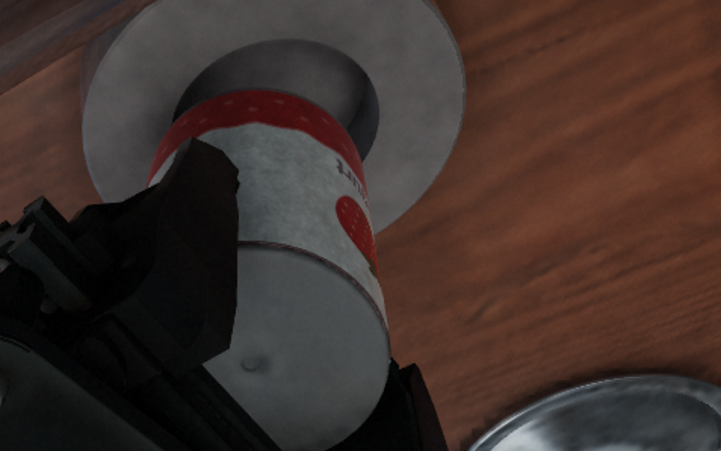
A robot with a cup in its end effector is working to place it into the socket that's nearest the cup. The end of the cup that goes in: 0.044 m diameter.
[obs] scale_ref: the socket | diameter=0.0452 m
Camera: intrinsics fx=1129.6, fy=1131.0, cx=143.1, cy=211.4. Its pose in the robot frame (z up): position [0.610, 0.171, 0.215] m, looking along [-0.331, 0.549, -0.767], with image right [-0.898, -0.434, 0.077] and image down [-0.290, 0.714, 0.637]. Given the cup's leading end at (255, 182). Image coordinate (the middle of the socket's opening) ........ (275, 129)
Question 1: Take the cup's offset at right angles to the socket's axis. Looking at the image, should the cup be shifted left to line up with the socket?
No
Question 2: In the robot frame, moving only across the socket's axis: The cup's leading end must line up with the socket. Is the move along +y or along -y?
-y
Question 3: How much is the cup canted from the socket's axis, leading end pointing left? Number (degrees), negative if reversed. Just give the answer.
-7
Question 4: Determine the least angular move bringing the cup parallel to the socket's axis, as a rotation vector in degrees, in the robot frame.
[-4, -13, 0]
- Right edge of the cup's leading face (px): (360, 161)
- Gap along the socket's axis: 15.0 mm
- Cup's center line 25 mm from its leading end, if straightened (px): (276, 264)
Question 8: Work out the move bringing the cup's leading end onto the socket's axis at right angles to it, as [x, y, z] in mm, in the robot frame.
[-4.7, -4.8, 0.0]
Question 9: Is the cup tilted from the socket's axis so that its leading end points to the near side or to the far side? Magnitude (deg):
12 degrees to the far side
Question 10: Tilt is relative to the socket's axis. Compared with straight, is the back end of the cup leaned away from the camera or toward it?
Toward the camera
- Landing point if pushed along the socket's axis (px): (245, 139)
